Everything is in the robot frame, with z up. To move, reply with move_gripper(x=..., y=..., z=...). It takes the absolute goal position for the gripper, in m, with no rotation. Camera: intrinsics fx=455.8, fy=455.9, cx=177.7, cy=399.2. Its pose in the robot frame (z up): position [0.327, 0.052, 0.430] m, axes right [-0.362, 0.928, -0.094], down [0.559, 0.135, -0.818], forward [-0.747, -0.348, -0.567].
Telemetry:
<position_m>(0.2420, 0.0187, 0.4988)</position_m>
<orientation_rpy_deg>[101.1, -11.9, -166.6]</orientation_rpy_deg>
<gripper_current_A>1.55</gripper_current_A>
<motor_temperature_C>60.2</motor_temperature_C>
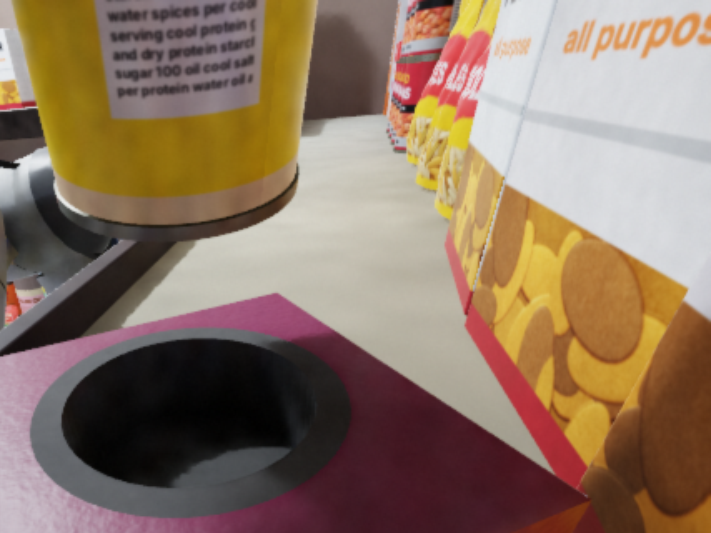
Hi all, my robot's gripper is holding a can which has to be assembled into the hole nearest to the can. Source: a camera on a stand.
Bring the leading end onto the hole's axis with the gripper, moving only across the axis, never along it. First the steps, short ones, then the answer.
Now at (0.2420, 0.0187, 0.4988)
Move by (0.0286, 0.0099, 0.0000)
x: 0.2420 + 0.0286 = 0.2706
y: 0.0187 + 0.0099 = 0.0286
z: 0.4988 + 0.0000 = 0.4988
Answer: move_gripper(x=0.2706, y=0.0286, z=0.4988)
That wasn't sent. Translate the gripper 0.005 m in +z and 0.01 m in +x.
move_gripper(x=0.2520, y=0.0187, z=0.5038)
